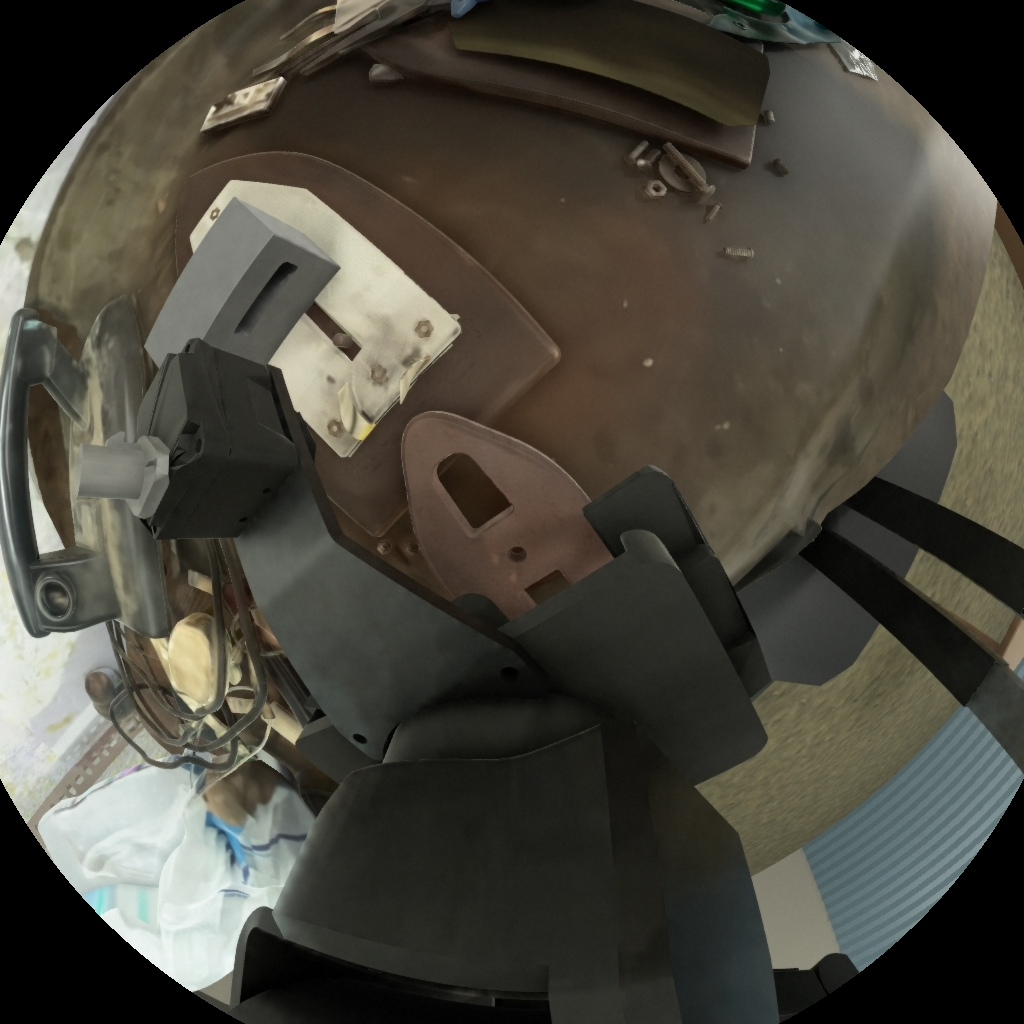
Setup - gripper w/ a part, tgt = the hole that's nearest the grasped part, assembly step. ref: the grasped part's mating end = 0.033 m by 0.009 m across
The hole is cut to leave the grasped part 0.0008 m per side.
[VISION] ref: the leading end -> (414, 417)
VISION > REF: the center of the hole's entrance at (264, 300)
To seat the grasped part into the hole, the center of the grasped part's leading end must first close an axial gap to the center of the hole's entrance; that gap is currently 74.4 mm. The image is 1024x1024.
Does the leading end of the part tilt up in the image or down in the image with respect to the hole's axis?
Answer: up
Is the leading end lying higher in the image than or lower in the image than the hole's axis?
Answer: higher
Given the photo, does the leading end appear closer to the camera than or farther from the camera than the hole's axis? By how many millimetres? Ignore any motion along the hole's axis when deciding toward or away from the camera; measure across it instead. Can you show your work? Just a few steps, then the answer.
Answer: Leading end at (414, 417), hole at (264, 300)
Gap along the axis ≈ 74.4 mm
Pushed straight in, it lands at (297, 299)
Its miss has a component of 23.5 px farther from the camera
Scale that way ≈ 1.26 px/mm
Offset = 23.5 / 1.26 = 18.7 mm
So: farther, 18.7 mm
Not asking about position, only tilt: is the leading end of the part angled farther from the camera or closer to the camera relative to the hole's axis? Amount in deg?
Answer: closer, 4°
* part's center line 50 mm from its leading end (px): (490, 517)
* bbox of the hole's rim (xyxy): [231, 260, 299, 336]
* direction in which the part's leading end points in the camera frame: [-0.58, -0.77, -0.26]
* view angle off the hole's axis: 55°
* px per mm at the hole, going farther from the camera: 1.4
